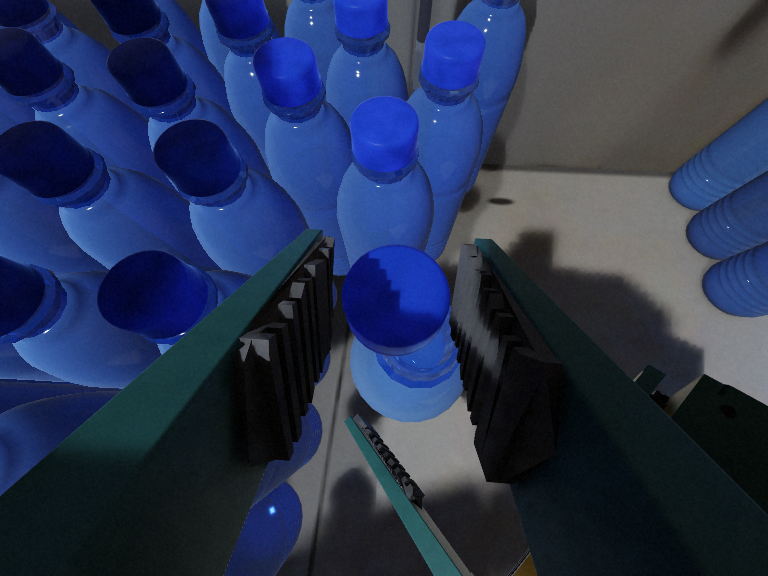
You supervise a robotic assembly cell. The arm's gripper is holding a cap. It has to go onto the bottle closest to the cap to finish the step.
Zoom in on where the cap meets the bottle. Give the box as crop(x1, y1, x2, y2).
crop(280, 210, 480, 410)
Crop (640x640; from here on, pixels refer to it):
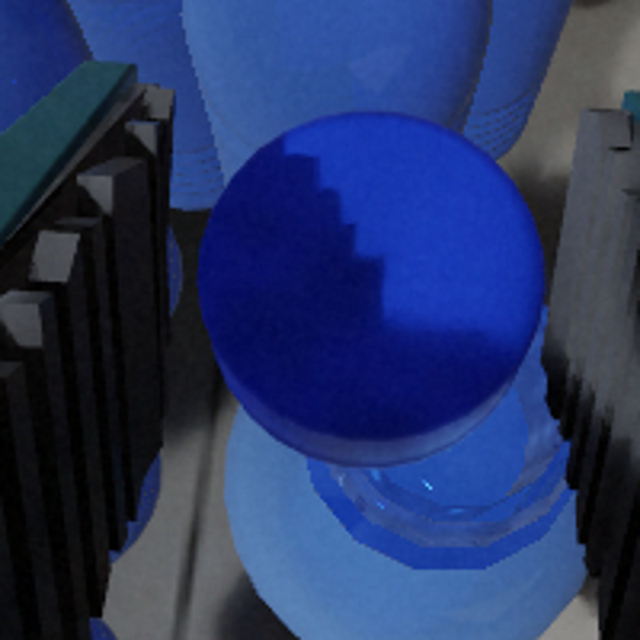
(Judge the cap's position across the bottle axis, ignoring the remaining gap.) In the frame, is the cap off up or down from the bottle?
up
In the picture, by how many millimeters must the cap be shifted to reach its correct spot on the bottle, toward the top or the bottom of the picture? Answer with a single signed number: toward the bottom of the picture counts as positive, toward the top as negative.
+6.8 mm
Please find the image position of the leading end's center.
(368, 309)
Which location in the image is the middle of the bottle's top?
(459, 389)
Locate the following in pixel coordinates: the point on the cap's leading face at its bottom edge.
(370, 469)
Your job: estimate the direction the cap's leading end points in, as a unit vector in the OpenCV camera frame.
[0.01, 0.35, 0.94]
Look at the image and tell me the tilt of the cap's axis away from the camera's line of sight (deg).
17°
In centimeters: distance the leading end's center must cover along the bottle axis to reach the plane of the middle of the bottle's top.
Hard to tell from nearly end-on: roughly 0.10 to 1.20 cm. A side view would settle it.
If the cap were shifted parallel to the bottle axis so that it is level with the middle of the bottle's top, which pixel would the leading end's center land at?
(367, 320)
